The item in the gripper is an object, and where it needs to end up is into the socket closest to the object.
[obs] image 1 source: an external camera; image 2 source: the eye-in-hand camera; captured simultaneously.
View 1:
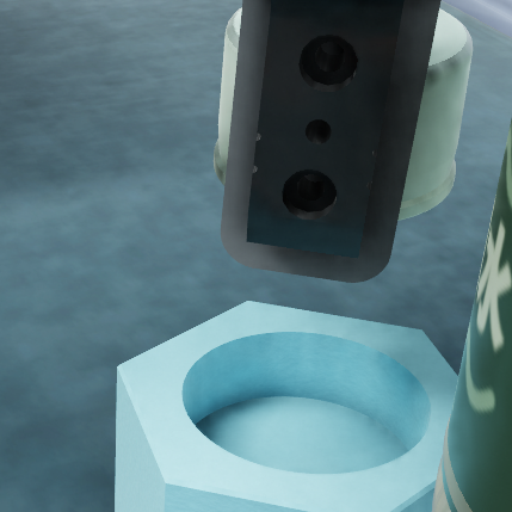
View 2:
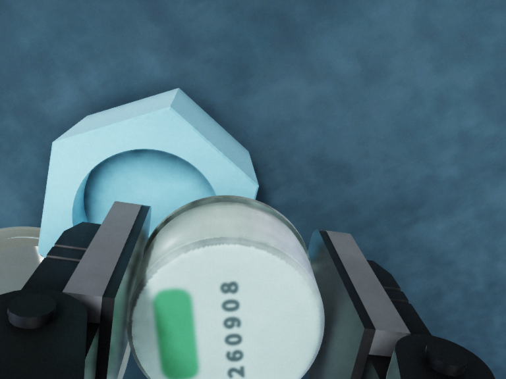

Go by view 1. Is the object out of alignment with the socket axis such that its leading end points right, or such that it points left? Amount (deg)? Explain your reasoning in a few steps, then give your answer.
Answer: Leading end at (332,169)
10 mm back along its center line: (340,101)
If it were straight, that would be at (341,100)
The difference has a component of 0.6 px left
At about 7.38 px/mm, that's 0.6 / 7.38 = 0.1 mm
Its rear end leans asin(0.1 / 10) = 1° that way, so its leading end points right
Answer: Right, 1°

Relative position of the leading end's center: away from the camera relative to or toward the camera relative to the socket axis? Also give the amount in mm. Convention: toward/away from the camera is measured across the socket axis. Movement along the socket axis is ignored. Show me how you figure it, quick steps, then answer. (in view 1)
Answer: View 1: leading end at (332,169), socket at (305,397)
View 2: leading end at (225,275), socket at (147,220)
Let g be the gap along the axis, d the offset away from view 1's camera, and s the offset to the right in view 1
s ≈ -0.3 mm
In view 1 it looks 32.4 mm out along the axis: 0.83 g + 0.56 d = 32.4
In view 2 it looks 17.8 mm across the axis (right is positive): 0.98 d + 0.21 s = 17.8
Solving: g = 26.7 mm, d = 18.2 mm
Answer: Away, 18.2 mm

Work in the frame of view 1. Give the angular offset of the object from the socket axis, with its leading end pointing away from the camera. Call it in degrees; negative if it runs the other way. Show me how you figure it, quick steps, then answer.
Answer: If it were straight, the object would be seen about 66° from end-on
It's seen about 65° from end-on
Its rear end leans 66 - 65 = 1° toward the camera, so its leading end points away from the camera
Answer: 1
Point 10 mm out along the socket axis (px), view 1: (313,338)
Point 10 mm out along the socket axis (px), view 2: (142,236)
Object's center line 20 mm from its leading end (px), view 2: (226,331)
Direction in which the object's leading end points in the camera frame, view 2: [-0.06, -0.29, 0.95]
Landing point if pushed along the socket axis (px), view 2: (222,225)
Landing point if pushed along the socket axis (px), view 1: (312,331)
